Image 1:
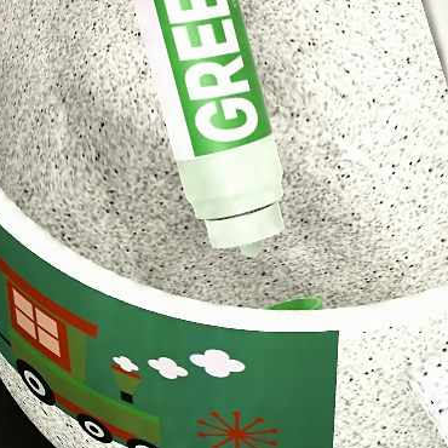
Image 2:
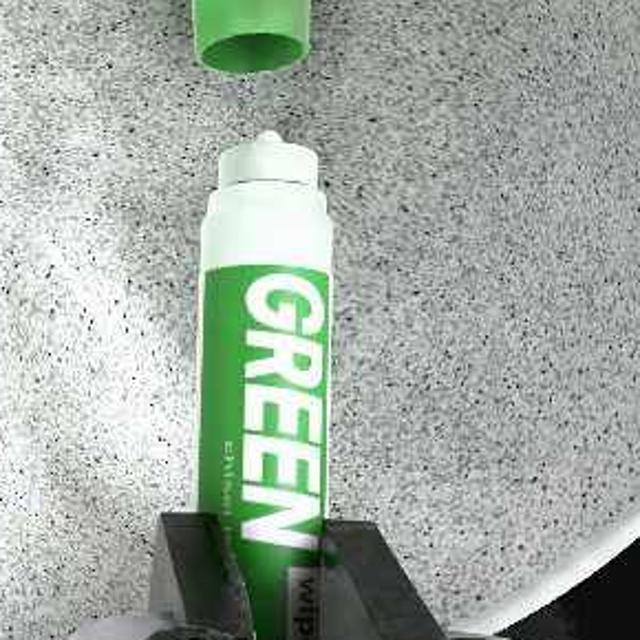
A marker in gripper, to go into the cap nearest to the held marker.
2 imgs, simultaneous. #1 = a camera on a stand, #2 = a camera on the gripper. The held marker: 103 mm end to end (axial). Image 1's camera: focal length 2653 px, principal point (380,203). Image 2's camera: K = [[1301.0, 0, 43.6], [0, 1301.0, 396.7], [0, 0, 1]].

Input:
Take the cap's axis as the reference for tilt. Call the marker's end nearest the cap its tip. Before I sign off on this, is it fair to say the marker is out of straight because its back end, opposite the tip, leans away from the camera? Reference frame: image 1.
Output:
Yes
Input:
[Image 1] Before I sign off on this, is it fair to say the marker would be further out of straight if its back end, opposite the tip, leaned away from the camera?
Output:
Yes
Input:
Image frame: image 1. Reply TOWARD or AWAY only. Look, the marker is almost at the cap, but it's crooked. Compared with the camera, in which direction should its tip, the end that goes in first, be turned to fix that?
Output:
AWAY
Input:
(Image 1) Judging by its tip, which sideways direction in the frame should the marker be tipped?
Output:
Right
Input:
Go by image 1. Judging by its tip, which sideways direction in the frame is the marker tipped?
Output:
Left
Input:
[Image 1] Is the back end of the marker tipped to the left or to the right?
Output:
right
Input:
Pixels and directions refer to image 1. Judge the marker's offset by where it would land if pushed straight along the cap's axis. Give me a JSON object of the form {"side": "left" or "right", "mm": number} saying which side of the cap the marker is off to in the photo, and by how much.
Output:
{"side": "left", "mm": 1.5}
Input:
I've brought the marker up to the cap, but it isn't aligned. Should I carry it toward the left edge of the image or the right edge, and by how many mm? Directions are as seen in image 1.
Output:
The right edge, 1.5 mm
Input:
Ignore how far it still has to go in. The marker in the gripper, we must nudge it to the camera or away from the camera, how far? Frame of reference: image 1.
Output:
Away from the camera, 1.2 mm.
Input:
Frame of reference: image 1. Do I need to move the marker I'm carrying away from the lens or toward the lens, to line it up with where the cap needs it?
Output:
I need to move it away from the lens.
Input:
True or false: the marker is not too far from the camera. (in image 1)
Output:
True
